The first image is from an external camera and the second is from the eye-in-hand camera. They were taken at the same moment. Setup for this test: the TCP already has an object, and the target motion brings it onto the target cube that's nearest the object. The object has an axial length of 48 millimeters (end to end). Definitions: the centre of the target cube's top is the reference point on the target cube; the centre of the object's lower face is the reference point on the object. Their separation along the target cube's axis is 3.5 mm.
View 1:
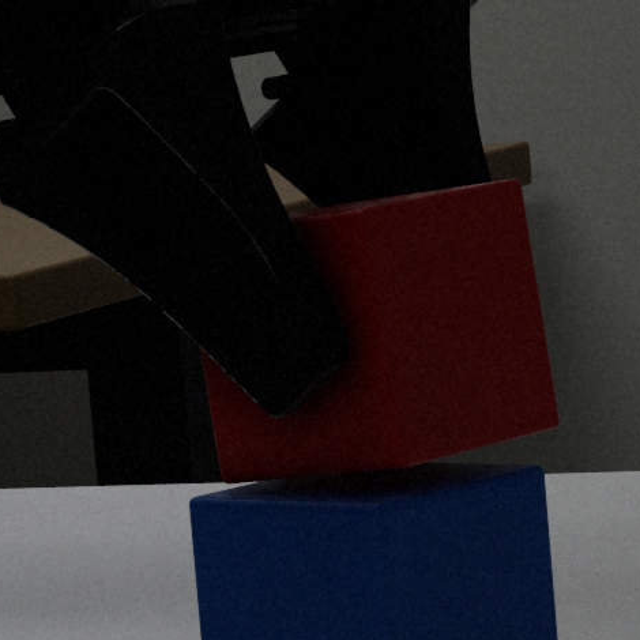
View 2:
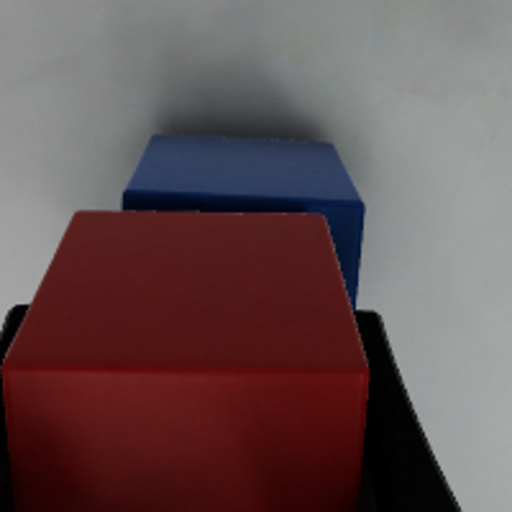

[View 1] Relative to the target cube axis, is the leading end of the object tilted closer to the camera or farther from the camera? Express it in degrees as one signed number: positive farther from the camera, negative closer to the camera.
-3

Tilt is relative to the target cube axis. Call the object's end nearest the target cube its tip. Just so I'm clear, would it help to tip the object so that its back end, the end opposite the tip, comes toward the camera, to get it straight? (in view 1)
Yes

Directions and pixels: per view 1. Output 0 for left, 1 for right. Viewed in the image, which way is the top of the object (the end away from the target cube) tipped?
0

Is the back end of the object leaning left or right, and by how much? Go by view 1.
Left, 4°

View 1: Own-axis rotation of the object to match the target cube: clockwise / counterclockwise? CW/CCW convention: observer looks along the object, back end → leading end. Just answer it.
clockwise

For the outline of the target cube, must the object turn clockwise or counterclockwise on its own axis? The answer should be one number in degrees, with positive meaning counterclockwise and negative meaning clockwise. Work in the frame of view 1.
-2

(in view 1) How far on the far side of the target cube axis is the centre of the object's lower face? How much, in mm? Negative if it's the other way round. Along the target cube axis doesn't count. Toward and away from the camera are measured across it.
5.7

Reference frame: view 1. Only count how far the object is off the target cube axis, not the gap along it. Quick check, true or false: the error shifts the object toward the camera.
False
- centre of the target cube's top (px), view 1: (366, 480)
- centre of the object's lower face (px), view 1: (392, 456)
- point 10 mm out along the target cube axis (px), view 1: (361, 428)
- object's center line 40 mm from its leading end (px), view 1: (358, 249)
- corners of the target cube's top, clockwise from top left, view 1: (184, 497), (352, 458), (547, 464), (380, 504)
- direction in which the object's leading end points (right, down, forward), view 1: [0.16, 0.98, 0.05]
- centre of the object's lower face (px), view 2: (199, 314)
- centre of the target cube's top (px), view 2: (238, 309)
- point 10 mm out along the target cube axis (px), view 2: (238, 334)
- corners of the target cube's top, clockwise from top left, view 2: (120, 190), (367, 202), (347, 420), (117, 409)
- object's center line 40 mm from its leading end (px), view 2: (188, 463)
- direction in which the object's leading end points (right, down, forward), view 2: [0.00, -0.31, 0.95]
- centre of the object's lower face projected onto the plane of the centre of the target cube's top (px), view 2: (200, 306)
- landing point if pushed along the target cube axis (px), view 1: (393, 474)
